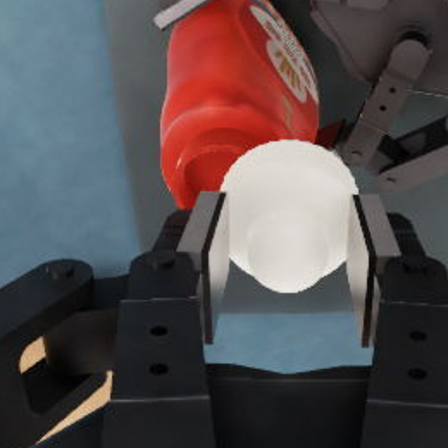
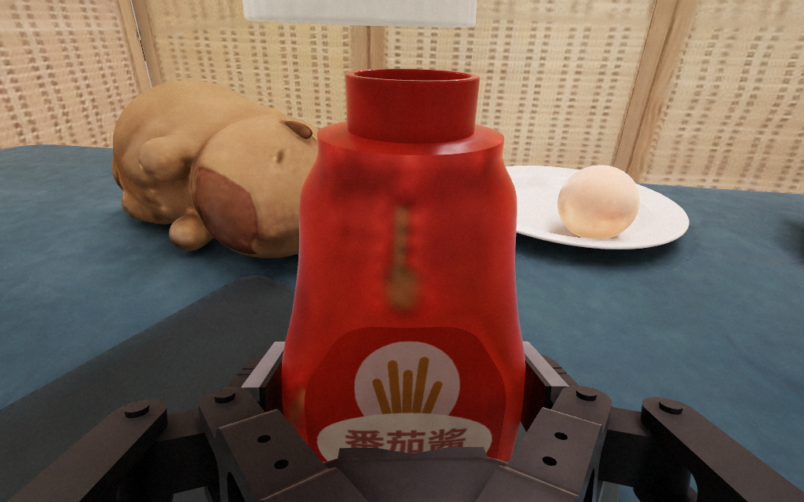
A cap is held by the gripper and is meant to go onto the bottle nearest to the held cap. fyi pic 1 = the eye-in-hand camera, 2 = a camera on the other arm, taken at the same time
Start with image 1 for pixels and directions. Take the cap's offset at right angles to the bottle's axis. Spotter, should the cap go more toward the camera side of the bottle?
No
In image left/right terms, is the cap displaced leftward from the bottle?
No
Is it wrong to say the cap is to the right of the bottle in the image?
No
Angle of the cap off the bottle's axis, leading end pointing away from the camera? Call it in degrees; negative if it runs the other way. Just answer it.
0
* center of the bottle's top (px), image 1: [222, 190]
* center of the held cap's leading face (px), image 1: [289, 202]
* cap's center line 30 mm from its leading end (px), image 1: [287, 265]
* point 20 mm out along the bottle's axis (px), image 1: [215, 226]
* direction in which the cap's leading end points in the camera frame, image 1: [0.02, -0.39, 0.92]
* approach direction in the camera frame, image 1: [0.02, -0.39, 0.92]
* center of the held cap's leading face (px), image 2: [362, 24]
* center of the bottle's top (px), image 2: [412, 73]
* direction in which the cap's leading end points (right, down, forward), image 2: [-0.03, 0.88, 0.48]
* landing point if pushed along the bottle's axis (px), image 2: [363, 81]
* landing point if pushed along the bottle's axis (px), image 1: [289, 187]
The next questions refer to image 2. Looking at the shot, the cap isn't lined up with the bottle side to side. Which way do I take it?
Right
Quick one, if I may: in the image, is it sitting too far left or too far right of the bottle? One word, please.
left
